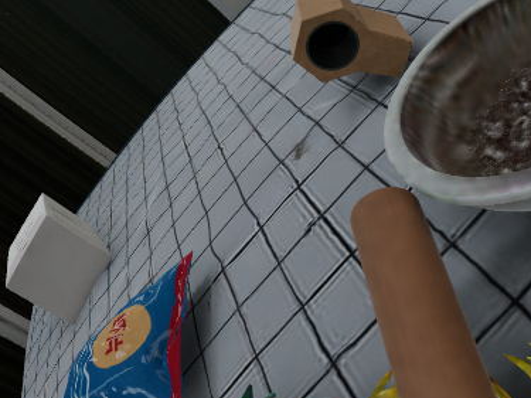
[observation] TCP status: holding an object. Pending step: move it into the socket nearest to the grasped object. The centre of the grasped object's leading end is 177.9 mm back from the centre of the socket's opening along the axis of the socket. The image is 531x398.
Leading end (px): (385,213)
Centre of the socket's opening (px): (332,46)
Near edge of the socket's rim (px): (326,24)
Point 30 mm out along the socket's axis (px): (338,62)
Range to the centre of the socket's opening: 35.1 cm
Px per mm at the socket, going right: 1.6
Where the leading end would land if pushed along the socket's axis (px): (332,46)
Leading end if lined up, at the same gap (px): (386,212)
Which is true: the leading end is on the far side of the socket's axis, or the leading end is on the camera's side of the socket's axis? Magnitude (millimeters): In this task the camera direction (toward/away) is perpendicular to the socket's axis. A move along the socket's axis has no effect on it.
0.2 mm to the far side
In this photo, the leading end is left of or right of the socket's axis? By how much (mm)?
0.4 mm left
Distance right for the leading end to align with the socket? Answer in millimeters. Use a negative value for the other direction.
0.4
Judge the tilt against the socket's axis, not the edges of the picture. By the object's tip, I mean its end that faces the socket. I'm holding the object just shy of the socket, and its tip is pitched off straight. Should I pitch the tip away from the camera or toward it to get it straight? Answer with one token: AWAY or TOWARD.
AWAY
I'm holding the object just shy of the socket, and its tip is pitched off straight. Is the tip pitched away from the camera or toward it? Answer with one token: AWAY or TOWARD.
TOWARD
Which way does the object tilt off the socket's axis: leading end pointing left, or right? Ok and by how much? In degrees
0°
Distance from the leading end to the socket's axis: 0.5 mm
